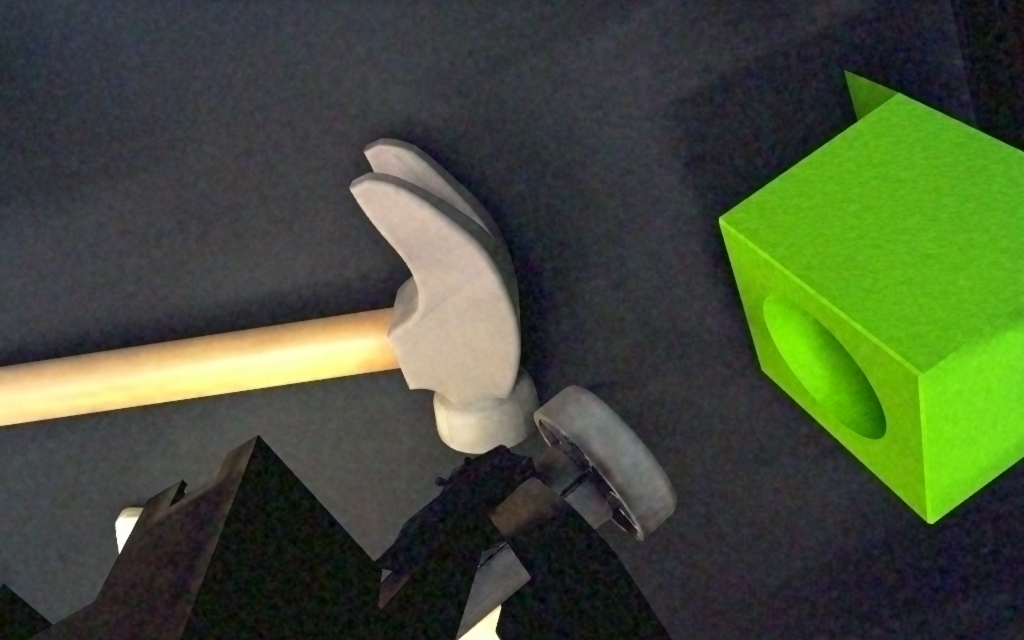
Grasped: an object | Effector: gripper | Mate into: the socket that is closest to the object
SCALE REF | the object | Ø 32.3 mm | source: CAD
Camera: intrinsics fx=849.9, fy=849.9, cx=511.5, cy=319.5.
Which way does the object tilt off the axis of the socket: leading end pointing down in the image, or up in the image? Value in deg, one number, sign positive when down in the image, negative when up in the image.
-6

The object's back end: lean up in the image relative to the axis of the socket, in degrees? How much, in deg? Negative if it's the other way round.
-6

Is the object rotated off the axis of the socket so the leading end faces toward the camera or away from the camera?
away

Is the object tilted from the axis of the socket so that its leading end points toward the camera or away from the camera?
away
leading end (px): [624, 443]
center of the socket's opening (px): [821, 367]
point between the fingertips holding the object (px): [516, 489]
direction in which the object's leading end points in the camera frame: [0.76, -0.61, 0.20]
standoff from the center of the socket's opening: 40.9 mm
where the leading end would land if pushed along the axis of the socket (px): [788, 327]
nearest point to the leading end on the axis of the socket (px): [654, 486]
